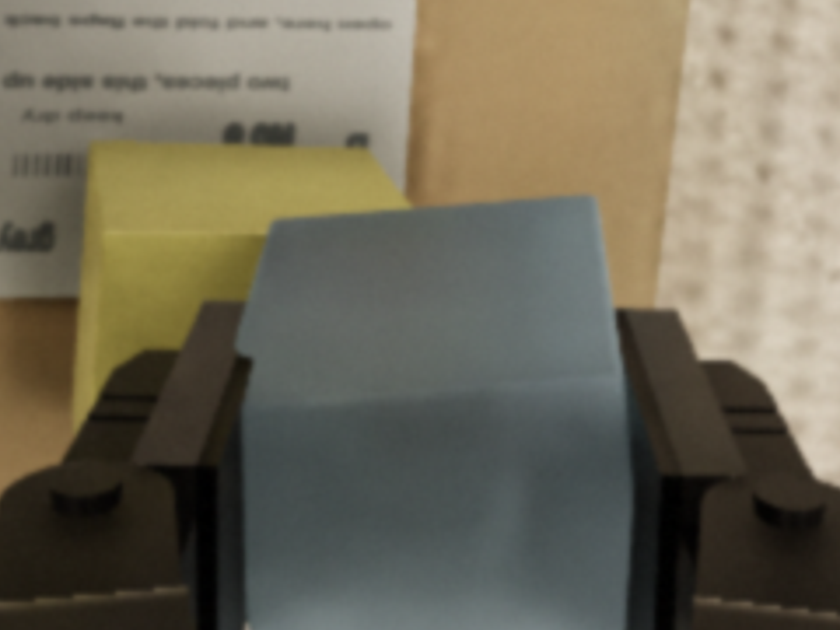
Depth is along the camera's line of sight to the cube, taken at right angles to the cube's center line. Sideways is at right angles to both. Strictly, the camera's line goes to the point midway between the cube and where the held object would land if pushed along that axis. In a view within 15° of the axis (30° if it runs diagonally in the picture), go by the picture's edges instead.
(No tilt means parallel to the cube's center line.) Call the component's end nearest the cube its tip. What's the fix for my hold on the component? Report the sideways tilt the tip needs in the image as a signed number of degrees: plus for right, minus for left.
-16°
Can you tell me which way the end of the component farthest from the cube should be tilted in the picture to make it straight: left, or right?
Right
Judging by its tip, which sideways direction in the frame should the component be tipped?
Left
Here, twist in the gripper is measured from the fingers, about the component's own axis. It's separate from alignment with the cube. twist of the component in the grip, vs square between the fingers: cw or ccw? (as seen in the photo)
ccw
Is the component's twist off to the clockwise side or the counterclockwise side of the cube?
counterclockwise
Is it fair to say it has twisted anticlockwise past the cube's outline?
Yes
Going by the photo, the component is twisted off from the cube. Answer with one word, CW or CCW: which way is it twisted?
CCW
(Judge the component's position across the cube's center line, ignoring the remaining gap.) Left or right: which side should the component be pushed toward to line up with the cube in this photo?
left
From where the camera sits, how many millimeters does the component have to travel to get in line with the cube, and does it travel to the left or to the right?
20 mm, to the left
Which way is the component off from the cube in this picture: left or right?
right
